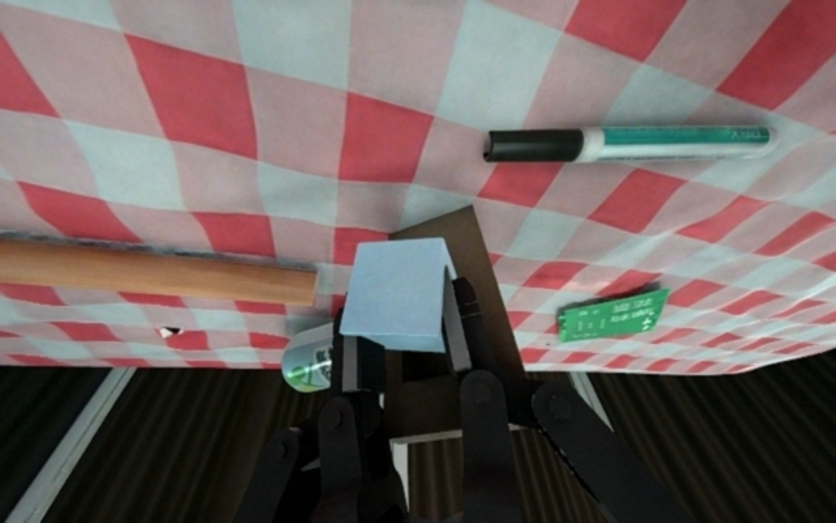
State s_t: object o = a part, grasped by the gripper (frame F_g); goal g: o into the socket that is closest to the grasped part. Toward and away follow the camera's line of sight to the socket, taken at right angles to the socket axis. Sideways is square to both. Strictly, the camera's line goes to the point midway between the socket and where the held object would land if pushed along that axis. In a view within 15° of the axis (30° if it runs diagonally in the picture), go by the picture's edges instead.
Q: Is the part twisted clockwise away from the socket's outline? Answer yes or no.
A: Yes
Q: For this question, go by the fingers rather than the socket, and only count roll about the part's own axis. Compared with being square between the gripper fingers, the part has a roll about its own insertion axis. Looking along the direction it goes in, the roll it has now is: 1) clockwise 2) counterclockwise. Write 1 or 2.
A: 1
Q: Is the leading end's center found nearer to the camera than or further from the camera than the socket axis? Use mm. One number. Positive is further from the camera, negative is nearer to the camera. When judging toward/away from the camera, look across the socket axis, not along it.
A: 10
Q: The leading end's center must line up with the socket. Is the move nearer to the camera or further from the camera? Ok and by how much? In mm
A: nearer, 10 mm
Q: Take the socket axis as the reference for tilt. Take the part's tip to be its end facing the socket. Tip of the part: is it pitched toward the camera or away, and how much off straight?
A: Away, 14.0°
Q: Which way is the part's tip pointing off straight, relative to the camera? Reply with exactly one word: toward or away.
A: away
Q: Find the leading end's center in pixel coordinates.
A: (418, 311)
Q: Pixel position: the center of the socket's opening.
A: (439, 330)
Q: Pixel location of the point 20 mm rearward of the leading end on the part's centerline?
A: (405, 297)
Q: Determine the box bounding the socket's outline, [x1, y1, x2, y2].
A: [401, 284, 491, 383]
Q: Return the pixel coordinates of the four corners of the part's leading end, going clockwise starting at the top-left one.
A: (389, 276), (456, 274), (455, 353), (378, 349)
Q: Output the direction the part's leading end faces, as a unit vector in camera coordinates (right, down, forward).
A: [0.26, 0.44, 0.86]
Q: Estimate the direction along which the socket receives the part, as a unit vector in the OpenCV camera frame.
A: [0.38, 0.60, 0.71]
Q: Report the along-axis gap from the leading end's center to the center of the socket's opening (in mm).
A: 8 mm
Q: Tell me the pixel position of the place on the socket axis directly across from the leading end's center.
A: (433, 323)
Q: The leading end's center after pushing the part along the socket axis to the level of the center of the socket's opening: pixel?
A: (425, 319)
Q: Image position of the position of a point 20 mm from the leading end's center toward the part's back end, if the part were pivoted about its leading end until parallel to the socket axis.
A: (400, 288)
